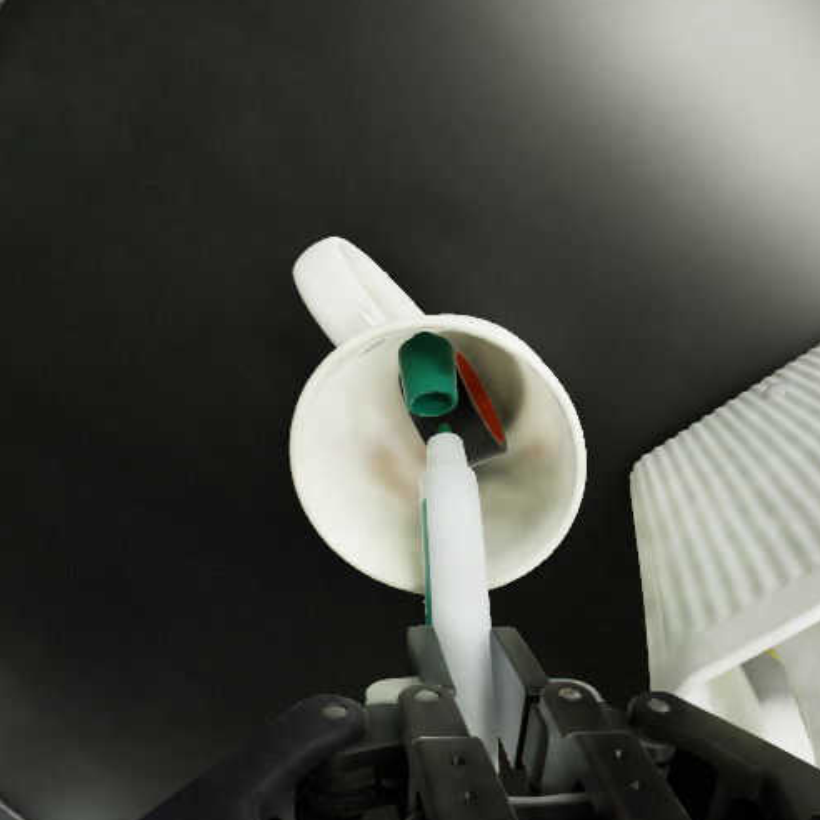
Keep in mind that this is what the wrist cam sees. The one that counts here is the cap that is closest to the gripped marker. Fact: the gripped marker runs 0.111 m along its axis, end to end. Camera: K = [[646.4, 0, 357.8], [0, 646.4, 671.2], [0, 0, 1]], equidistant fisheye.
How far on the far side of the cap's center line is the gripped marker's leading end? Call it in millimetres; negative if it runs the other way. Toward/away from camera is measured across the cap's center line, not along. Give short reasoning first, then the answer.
Leading end at (443, 425), cap at (431, 404)
Gap along the axis ≈ 6.7 mm
Pushed straight in, it lands at (442, 408)
Its miss has a component of 5.3 px away from the camera
Scale that way ≈ 1.66 px/mm
Offset = 5.3 / 1.66 = 3.2 mm
Answer: 3.2

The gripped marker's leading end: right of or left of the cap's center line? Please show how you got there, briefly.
Leading end at (443, 425), cap at (431, 404)
Gap along the axis ≈ 6.7 mm
Pushed straight in, it lands at (442, 408)
Its miss has a component of 9.6 px right
Scale that way ≈ 3.07 px/mm
Offset = 9.6 / 3.07 = 3.1 mm
Answer: Right

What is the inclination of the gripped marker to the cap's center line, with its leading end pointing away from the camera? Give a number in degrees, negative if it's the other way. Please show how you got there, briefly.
If it were straight, the gripped marker would be seen about 58° from end-on
It's seen about 51° from end-on
Its back end leans 58 - 51 = 7° toward the camera, so its leading end points away from the camera
Answer: 7
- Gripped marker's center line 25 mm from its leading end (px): (448, 488)
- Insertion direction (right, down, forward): [-0.02, -0.98, 0.18]
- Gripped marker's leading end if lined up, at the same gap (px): (433, 421)
